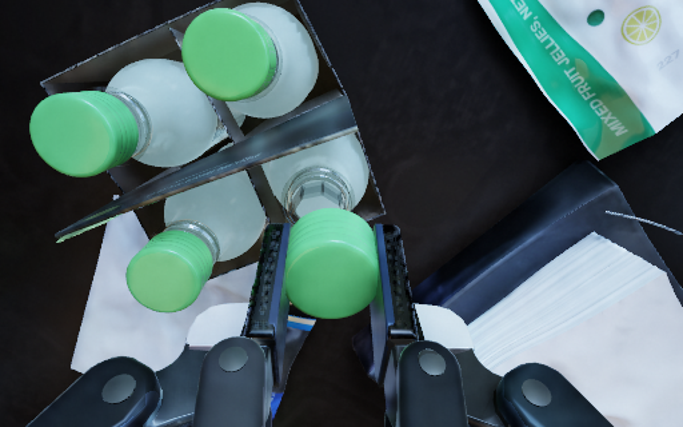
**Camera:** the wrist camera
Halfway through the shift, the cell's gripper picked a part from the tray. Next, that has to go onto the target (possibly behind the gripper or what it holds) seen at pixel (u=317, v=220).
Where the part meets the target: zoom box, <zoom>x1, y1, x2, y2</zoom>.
<zoom>260, 180, 410, 330</zoom>
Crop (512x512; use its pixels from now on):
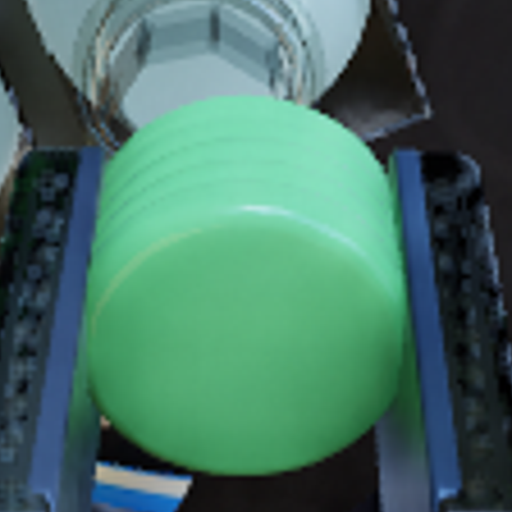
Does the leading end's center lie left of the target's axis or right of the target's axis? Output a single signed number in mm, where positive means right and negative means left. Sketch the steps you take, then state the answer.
Leading end at x=243, y=222, target at x=196, y=138
Gap along the axis ≈ 20.5 mm
Pushed straight on, it lands at x=240, y=140
Its miss has a component of 44.4 px right
Scale that way ≈ 10.27 px/mm
Offset = 44.4 / 10.27 = 4.3 mm
Answer: 4.3
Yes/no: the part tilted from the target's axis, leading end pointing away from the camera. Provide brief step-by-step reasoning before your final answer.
Leading end at x=243, y=222
10 mm back along its center line: x=243, y=293
If it were straight, that would be at x=245, y=273
The difference has a component of 20.0 px away from the camera
At about 11.76 px/mm, that's 20.0 / 11.76 = 1.7 mm
Its rear end leans asin(1.7 / 10) = 10° that way, so its leading end points towards the camera
Answer: No
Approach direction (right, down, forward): [-0.04, -0.32, 0.95]
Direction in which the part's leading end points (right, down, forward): [-0.02, -0.48, 0.88]
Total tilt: 10°
